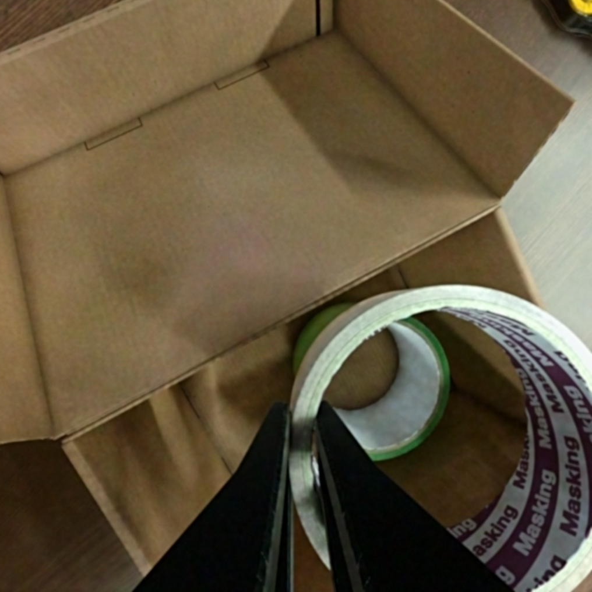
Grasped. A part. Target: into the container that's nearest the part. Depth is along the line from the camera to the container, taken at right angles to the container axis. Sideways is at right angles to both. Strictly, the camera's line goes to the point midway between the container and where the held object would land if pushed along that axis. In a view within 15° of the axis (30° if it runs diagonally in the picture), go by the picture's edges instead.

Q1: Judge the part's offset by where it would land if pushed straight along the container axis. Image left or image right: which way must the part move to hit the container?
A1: Image left

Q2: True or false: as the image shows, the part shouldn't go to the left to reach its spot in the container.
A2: False

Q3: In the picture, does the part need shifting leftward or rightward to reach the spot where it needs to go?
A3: It needs shifting leftward.

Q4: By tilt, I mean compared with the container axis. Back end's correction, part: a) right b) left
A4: a

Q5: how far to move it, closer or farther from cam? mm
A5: farther, 10.4 mm

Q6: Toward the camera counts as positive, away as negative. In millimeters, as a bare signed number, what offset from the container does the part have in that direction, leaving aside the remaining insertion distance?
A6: 10.4

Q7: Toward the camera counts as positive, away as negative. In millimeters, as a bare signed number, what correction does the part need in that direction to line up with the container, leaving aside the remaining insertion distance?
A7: -10.4

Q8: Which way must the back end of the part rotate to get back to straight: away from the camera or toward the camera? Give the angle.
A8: Away from the camera, 7°
